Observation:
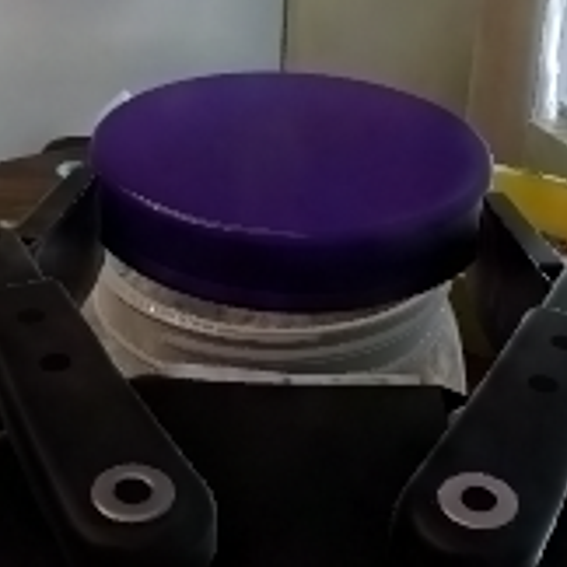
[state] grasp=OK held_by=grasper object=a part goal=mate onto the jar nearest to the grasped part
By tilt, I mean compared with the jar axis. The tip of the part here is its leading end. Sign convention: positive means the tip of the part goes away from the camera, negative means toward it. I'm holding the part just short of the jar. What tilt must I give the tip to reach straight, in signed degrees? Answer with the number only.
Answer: -5.6
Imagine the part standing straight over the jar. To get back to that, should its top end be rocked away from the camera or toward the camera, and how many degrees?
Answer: Away from the camera, 5.6 degrees.
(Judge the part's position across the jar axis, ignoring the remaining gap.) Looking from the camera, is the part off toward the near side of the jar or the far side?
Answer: Near side
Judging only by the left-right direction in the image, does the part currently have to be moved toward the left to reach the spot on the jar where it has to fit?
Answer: Yes
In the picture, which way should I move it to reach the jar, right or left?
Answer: left
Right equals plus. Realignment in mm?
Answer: -3.2 mm
